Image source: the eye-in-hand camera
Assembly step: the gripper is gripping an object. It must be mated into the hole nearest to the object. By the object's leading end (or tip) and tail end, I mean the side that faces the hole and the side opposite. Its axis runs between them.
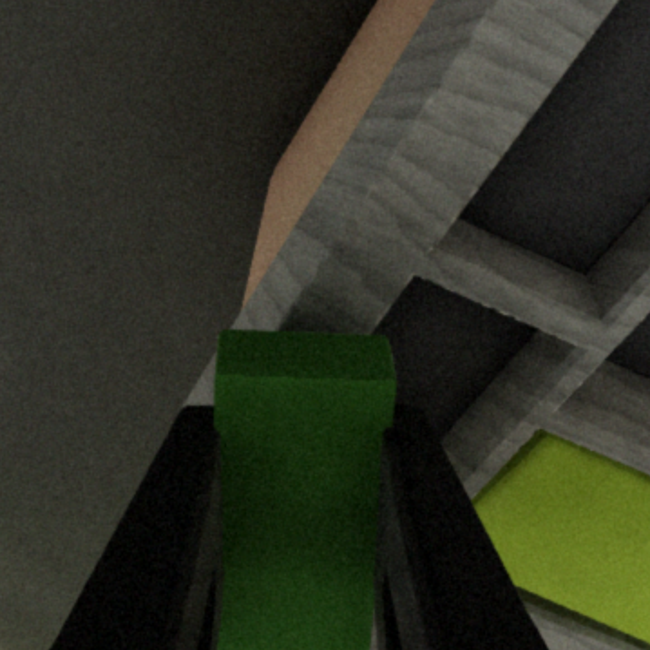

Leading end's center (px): [295, 478]
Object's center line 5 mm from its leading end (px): [296, 516]
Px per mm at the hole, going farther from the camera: 5.4
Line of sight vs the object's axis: 47.3 deg
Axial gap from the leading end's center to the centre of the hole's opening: 7.8 mm
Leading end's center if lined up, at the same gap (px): [404, 489]
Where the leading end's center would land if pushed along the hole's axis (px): [299, 421]
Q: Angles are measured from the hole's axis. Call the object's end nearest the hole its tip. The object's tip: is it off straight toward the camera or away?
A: Away, by 7.8°.
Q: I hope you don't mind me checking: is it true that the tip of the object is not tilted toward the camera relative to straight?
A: Yes
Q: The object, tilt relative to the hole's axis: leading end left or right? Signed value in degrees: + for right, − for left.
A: -5.9
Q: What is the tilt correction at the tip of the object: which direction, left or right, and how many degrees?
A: Right, 5.9°
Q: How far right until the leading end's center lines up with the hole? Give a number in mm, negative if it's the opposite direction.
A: 12.9
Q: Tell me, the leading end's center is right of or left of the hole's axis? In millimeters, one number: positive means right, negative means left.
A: -12.9
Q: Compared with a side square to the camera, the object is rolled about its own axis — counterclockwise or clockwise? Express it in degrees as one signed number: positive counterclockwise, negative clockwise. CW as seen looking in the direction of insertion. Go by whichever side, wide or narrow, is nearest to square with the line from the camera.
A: -3.9
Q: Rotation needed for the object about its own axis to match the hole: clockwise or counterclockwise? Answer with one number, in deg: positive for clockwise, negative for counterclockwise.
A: 23.4
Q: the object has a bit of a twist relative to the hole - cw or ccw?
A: ccw
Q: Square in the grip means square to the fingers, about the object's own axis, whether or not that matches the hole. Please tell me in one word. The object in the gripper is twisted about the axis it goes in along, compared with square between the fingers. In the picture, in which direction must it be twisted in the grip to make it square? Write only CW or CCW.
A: CCW
